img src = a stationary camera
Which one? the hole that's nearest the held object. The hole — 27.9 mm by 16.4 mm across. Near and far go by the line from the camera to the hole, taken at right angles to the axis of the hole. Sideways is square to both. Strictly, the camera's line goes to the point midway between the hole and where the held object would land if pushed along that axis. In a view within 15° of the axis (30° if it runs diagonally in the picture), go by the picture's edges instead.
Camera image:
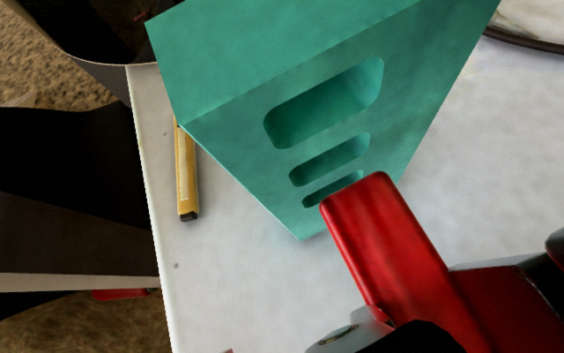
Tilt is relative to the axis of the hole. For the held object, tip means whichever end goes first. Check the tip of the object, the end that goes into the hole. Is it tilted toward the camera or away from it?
Toward the camera
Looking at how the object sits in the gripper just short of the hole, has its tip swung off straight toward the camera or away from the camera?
Its tip has swung 7.5° toward the camera.
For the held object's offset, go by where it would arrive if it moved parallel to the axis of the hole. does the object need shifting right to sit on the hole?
no
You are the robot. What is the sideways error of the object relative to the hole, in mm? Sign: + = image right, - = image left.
+0.7 mm
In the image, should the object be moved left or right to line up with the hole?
Left
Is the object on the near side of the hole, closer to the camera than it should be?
Yes
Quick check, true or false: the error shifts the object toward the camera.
True
